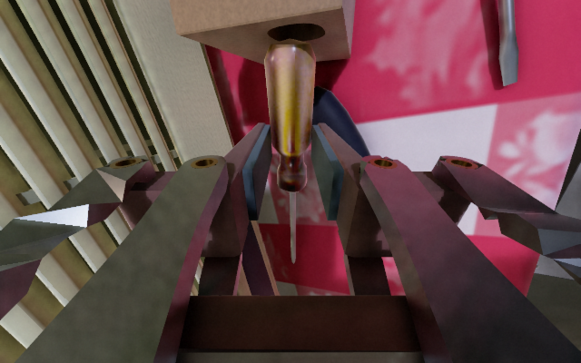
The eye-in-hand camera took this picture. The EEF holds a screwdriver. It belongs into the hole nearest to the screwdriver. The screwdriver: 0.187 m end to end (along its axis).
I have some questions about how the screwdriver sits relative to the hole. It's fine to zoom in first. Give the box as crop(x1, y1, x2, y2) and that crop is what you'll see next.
crop(140, 0, 400, 260)
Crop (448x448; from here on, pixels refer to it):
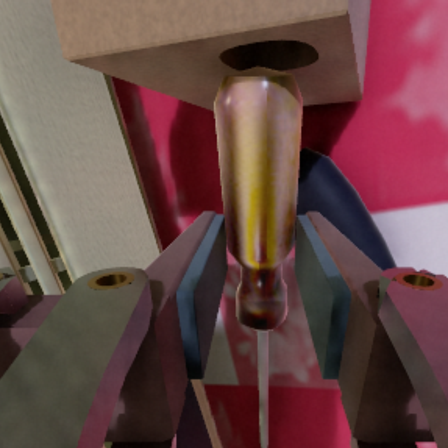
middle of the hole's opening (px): (269, 58)
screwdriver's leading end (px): (258, 66)
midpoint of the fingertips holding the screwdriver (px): (261, 244)
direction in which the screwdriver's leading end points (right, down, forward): [-0.02, -0.79, -0.61]
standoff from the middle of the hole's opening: 1 mm
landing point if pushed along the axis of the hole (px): (258, 61)

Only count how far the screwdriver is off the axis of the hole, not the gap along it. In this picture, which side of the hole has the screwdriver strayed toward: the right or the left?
It has strayed toward the left.

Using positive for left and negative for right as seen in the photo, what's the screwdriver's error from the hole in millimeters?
+3 mm

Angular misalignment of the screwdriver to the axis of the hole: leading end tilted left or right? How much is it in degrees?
right, 1°

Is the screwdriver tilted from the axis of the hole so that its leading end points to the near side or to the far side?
near side
